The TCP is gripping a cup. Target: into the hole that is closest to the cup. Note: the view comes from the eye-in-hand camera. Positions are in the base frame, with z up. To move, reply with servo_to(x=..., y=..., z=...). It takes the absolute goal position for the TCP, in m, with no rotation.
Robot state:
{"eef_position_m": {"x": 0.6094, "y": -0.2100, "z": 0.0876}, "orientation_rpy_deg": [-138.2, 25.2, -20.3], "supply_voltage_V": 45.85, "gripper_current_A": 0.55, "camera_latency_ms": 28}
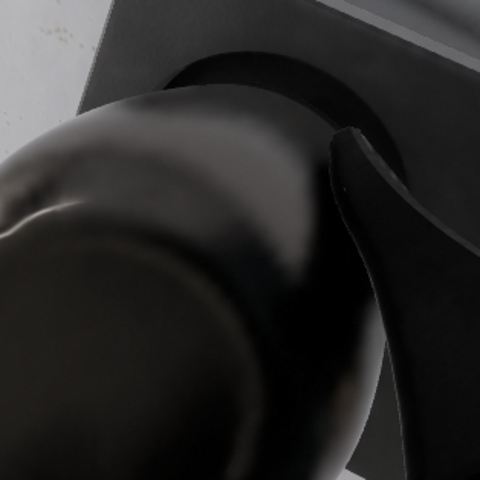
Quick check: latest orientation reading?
[-138.2, 25.2, -20.3]

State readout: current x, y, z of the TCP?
{"x": 0.6094, "y": -0.2100, "z": 0.0876}
